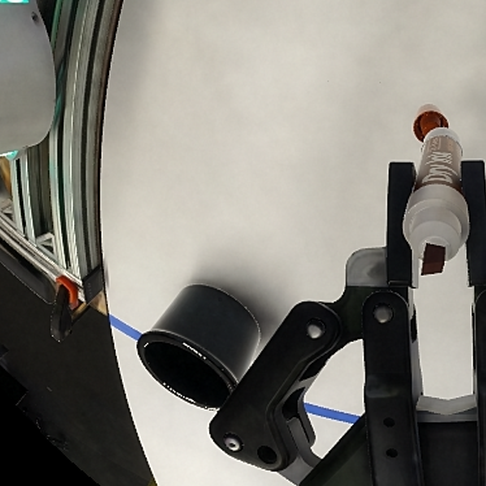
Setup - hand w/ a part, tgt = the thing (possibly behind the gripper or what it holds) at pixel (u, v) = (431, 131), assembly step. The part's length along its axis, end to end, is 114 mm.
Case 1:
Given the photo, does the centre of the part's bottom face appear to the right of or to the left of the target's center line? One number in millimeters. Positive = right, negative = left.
4
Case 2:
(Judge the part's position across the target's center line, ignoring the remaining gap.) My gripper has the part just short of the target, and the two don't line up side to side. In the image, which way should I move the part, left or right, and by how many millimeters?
Left, 4 mm
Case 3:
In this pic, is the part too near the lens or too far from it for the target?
Too far
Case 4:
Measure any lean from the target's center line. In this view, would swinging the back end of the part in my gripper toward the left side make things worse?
Yes
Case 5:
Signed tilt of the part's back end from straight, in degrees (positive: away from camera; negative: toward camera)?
-5.9°
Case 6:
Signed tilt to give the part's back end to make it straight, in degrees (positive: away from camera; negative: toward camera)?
+5.9°
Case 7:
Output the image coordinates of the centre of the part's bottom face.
(442, 145)
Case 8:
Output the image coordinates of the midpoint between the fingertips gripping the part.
(437, 171)
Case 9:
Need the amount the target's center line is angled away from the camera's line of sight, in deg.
16.8°
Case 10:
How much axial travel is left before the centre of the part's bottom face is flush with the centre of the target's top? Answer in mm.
12 mm
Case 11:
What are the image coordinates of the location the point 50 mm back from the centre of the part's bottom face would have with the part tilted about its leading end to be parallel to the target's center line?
(452, 189)
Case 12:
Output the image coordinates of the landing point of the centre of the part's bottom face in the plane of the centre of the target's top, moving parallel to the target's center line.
(440, 138)
